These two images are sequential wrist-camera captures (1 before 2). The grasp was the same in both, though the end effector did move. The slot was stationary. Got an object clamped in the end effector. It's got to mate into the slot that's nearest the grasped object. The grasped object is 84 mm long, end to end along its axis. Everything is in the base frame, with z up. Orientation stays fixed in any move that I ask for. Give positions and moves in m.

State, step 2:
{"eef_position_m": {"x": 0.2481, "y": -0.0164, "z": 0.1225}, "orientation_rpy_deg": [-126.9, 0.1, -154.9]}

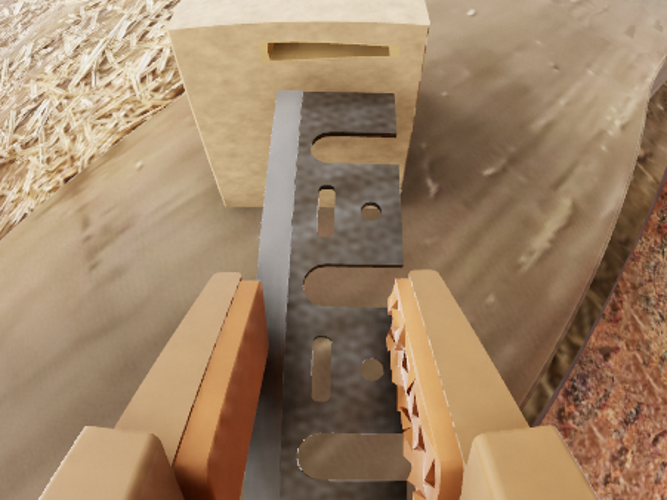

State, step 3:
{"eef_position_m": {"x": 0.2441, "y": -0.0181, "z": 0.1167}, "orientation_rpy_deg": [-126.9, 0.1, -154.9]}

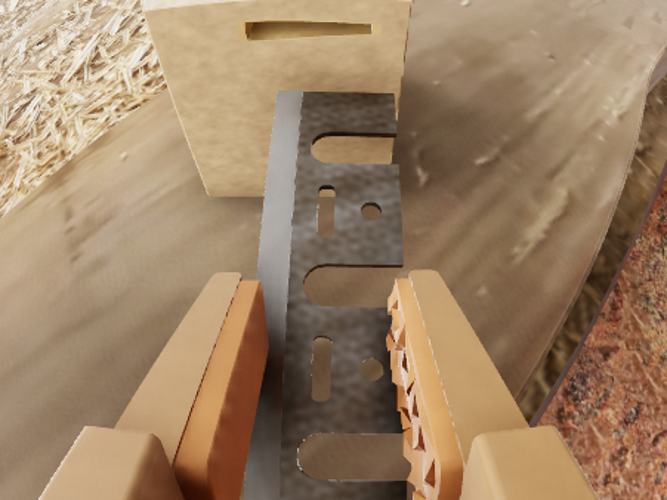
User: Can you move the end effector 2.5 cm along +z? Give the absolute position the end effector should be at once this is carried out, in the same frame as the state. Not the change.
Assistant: {"x": 0.2441, "y": -0.0181, "z": 0.1417}
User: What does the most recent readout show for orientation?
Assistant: [-126.9, 0.1, -154.9]
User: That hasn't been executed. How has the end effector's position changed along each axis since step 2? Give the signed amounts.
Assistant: {"x": -0.0040, "y": -0.0017, "z": -0.0058}
